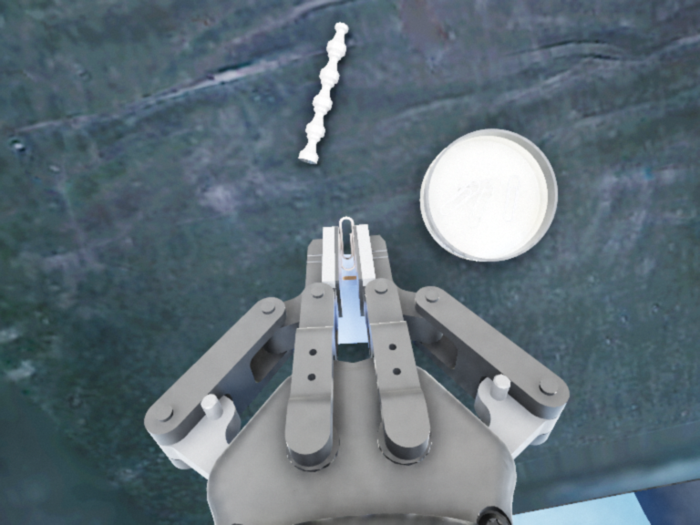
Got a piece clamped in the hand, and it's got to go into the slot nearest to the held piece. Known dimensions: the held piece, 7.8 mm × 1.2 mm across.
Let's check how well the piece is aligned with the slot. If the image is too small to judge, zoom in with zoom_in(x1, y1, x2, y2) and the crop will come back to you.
zoom_in(290, 200, 390, 300)
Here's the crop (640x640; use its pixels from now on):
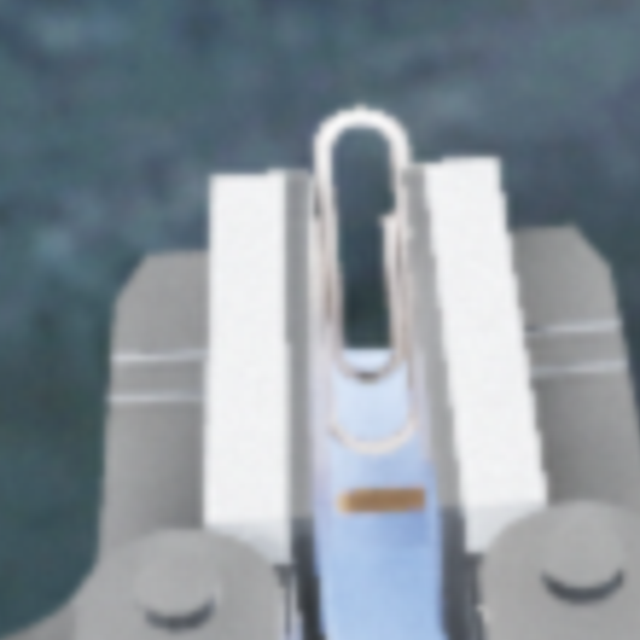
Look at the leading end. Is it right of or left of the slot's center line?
Left
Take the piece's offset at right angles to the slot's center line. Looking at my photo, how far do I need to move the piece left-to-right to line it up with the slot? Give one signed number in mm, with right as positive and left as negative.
+1.9 mm
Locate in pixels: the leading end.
(376, 454)
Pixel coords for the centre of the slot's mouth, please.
(403, 499)
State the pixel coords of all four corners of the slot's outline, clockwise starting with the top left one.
(339, 491), (466, 484), (468, 506), (340, 513)
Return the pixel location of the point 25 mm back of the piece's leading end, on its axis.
(353, 152)
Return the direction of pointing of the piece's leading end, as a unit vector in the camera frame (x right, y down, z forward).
[0.06, 0.87, 0.50]
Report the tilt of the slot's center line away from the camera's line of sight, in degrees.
57°
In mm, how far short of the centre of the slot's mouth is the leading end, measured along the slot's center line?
5.3 mm
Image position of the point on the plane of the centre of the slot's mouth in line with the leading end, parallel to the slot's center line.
(379, 513)
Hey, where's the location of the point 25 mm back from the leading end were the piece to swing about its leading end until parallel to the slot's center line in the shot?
(360, 154)
